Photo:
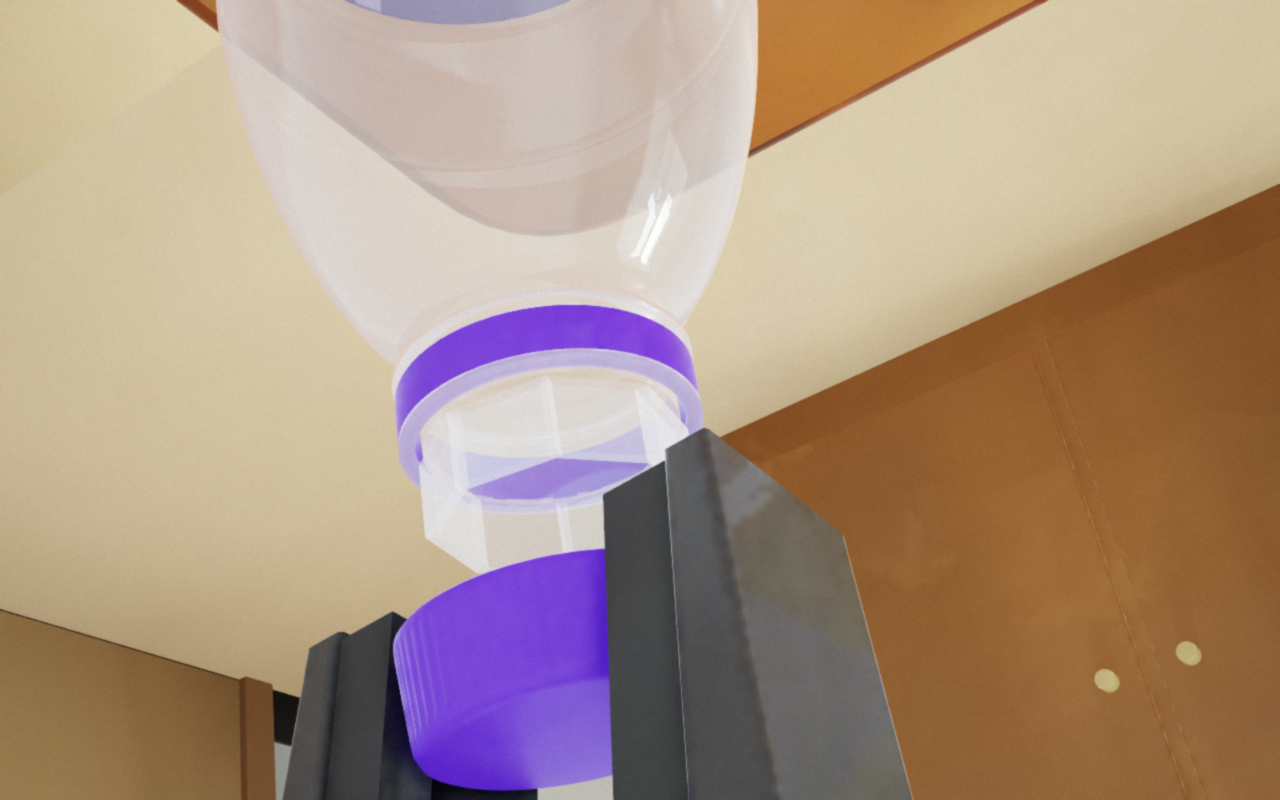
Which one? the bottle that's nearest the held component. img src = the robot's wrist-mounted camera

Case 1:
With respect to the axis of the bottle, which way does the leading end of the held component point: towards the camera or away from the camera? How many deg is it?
1° towards
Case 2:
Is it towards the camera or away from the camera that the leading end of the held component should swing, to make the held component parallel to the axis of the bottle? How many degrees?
1° away
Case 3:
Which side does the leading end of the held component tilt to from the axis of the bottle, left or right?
Left
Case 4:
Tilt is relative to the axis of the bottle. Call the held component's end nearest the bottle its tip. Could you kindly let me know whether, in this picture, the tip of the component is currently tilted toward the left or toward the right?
The tip is tilted toward the left.
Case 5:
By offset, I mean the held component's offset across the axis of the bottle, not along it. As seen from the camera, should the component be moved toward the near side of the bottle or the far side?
near
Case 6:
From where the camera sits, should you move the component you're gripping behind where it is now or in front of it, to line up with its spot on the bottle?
In front
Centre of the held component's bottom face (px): (559, 622)
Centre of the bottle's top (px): (563, 517)
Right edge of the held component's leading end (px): (720, 590)
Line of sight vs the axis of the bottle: 63°
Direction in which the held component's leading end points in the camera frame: [-0.20, -0.85, 0.49]
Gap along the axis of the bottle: 8.8 mm
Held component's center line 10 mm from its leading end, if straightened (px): (572, 718)
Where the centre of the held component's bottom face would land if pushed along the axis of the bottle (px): (548, 542)
